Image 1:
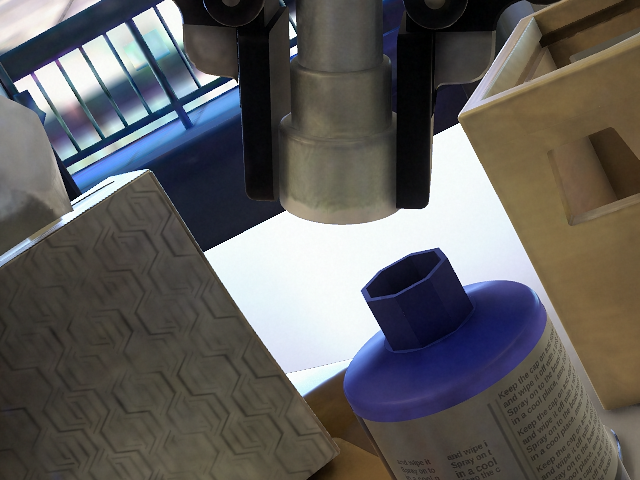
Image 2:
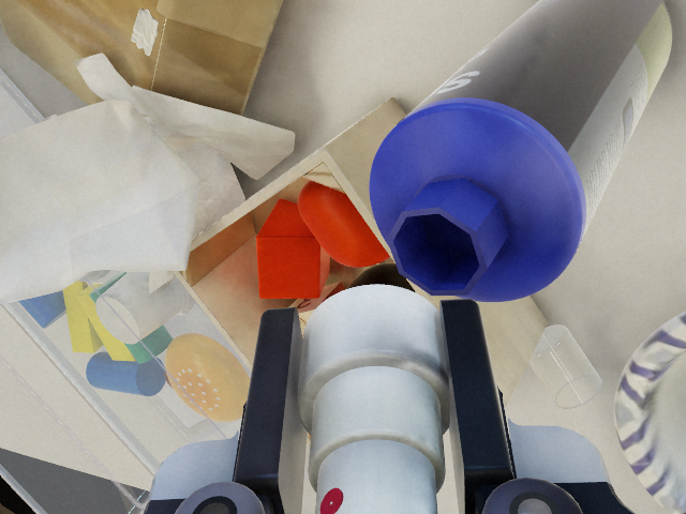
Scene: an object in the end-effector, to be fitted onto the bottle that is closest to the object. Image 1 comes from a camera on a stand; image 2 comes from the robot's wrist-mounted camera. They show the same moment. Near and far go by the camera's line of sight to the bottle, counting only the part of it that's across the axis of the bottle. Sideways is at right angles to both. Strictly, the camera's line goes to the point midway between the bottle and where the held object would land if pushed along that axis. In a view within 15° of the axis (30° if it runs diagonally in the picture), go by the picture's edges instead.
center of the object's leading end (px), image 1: (342, 199)
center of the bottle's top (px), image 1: (403, 273)
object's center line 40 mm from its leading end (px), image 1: (341, 17)
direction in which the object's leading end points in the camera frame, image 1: [0.01, 0.90, 0.43]
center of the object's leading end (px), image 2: (375, 340)
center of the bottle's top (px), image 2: (435, 254)
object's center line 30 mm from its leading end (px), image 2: (378, 473)
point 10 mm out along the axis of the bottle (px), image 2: (415, 279)
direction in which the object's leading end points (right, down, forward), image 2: [0.02, -0.58, 0.82]
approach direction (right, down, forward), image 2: [0.49, -0.50, 0.71]
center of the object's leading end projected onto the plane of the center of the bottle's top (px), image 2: (425, 276)
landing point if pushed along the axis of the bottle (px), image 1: (391, 288)

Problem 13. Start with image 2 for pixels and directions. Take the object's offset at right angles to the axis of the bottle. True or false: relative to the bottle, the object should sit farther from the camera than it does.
False

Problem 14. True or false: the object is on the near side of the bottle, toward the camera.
False

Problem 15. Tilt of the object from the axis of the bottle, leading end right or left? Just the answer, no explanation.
left

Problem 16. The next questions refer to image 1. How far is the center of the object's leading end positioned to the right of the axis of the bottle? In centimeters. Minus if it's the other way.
-0.40
